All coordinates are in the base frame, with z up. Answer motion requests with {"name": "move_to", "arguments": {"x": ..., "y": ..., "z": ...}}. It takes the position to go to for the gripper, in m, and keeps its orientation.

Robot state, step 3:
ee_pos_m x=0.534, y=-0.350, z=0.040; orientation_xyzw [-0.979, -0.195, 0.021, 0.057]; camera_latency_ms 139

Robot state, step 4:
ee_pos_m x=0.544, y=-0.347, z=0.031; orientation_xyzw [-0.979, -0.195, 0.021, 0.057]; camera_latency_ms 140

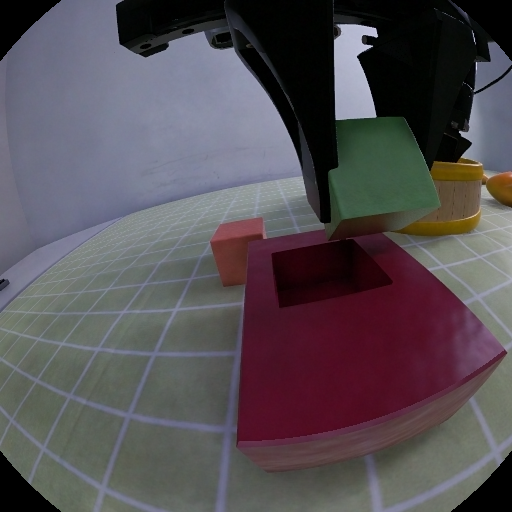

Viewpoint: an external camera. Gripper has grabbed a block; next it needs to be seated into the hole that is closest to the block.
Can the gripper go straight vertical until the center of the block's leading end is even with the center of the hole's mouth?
{"name": "move_to", "arguments": {"x": 0.544, "y": -0.347, "z": 0.018}}

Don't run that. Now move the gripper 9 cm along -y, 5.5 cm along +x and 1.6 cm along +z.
{"name": "move_to", "arguments": {"x": 0.599, "y": -0.437, "z": 0.047}}
